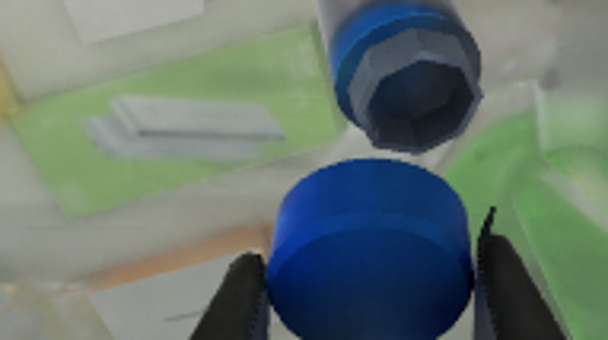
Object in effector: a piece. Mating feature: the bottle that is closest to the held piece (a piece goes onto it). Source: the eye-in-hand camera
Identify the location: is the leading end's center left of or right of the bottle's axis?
left

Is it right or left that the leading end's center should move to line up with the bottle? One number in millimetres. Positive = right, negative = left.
11.8

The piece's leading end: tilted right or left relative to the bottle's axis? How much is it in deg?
right, 11.6°

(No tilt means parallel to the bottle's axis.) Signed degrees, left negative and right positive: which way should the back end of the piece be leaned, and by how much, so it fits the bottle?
+11.6°
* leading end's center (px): [372, 229]
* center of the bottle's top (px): [420, 105]
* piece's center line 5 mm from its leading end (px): [371, 262]
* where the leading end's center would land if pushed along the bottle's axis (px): [349, 133]
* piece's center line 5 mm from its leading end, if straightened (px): [379, 261]
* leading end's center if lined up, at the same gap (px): [454, 196]
